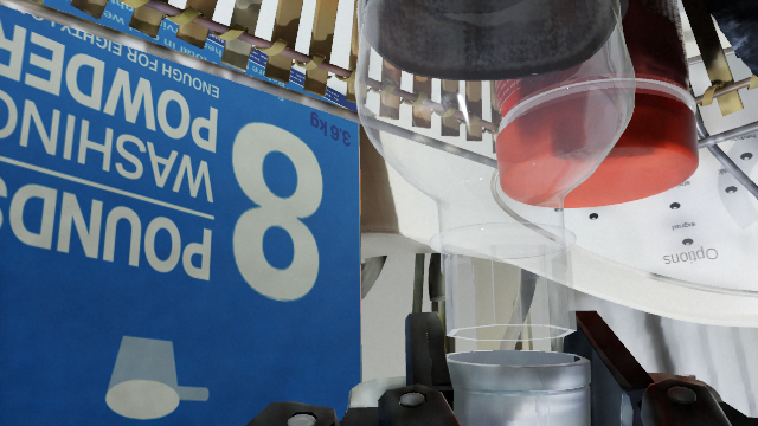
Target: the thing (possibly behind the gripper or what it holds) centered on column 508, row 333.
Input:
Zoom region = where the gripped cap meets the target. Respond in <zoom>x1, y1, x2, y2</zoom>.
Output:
<zoom>430, 216, 640, 426</zoom>
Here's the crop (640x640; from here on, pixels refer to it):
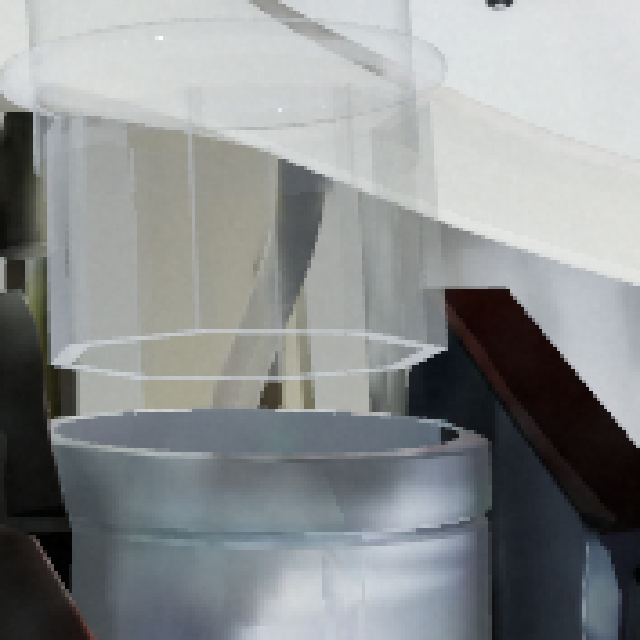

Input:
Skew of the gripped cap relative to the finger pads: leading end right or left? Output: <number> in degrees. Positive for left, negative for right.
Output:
-1

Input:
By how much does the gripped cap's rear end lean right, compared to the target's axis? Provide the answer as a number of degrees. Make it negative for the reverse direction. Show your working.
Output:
Leading end at [252, 430]
10 mm back along its center line: [255, 580]
If it were straight, that would be at [260, 582]
The difference has a component of 4.7 px left
At about 15.15 px/mm, that's 4.7 / 15.15 = 0.3 mm
Its rear end leans asin(0.3 / 10) = 2° that way, so its leading end points right
Final answer: -2

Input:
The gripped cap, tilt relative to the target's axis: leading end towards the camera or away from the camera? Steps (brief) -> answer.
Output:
If it were straight, the gripped cap would be seen about 84° from end-on
It's seen about 96° from end-on
Its rear end leans 96 - 84 = 12° away from the camera, so its leading end points towards the camera
Final answer: towards

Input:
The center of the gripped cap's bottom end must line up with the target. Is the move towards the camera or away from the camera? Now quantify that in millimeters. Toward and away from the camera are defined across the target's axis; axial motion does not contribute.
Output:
towards, 3.6 mm

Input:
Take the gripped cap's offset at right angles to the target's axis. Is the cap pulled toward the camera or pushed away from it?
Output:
pushed
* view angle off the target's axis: 83°
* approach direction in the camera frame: [0.00, -0.96, 0.29]
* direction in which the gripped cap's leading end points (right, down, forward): [0.00, -1.00, 0.09]
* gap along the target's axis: 4.5 mm
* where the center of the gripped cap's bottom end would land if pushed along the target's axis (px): [249, 364]
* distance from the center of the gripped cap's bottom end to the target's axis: 3.6 mm
